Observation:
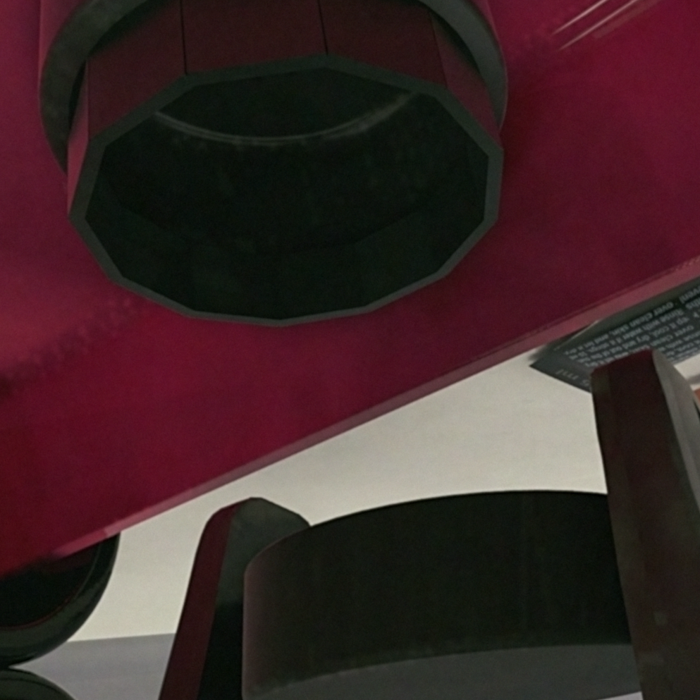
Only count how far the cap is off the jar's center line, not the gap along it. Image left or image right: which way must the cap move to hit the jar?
Image left

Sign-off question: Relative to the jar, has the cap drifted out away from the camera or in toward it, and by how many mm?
Out away from the camera, 24.5 mm

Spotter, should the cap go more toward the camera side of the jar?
Yes

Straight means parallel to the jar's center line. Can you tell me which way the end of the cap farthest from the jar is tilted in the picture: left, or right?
Left

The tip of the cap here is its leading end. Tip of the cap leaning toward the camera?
No

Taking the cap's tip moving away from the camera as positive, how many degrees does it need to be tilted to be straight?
-3°
